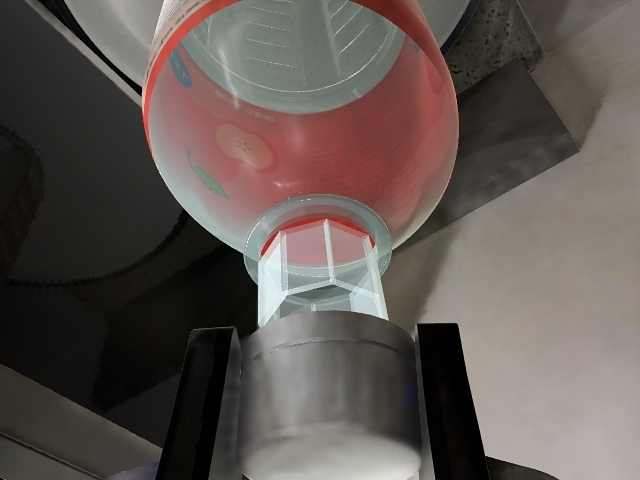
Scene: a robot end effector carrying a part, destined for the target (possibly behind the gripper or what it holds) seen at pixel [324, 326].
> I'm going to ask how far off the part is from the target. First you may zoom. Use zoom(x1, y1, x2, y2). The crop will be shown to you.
zoom(160, 120, 520, 480)
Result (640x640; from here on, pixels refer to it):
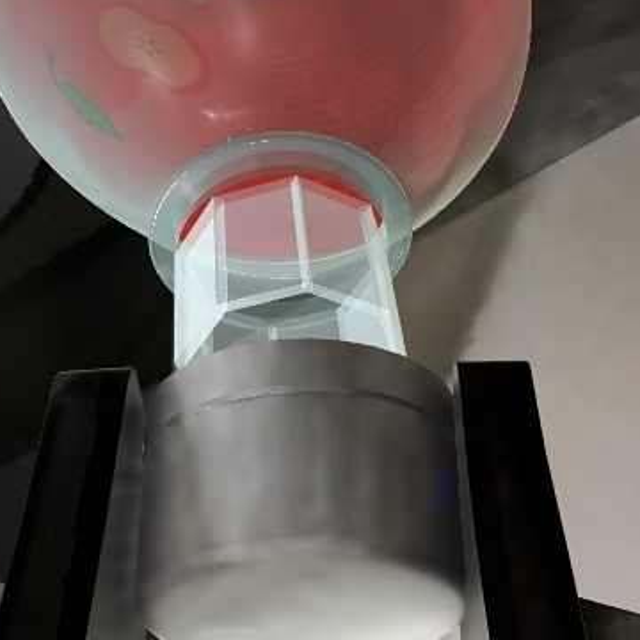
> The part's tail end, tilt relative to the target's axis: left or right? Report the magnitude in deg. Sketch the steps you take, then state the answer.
Leading end at (300, 418)
20 mm back along its center line: (304, 618)
If it were straight, that would be at (318, 602)
The difference has a component of 14.8 px left
At about 11.29 px/mm, that's 14.8 / 11.29 = 1.3 mm
Its tail end leans asin(1.3 / 20) = 4° that way, so its leading end points right
So: left, 4°
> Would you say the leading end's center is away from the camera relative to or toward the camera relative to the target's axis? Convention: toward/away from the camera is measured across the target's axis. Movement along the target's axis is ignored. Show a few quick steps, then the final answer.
Leading end at (300, 418), target at (292, 366)
Gap along the axis ≈ 9.7 mm
Pushed straight on, it lands at (293, 346)
Its miss has a component of 19.4 px toward the camera
Scale that way ≈ 6.09 px/mm
Offset = 19.4 / 6.09 = 3.2 mm
So: toward
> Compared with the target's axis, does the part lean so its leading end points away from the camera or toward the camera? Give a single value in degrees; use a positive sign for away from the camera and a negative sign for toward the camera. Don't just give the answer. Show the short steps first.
If it were straight, the part would be seen about 52° from end-on
It's seen about 62° from end-on
Its tail end leans 62 - 52 = 10° away from the camera, so its leading end points toward the camera
So: -10
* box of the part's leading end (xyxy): [146, 336, 455, 485]
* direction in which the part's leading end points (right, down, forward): [-0.01, -0.78, 0.63]
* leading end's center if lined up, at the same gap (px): (299, 438)
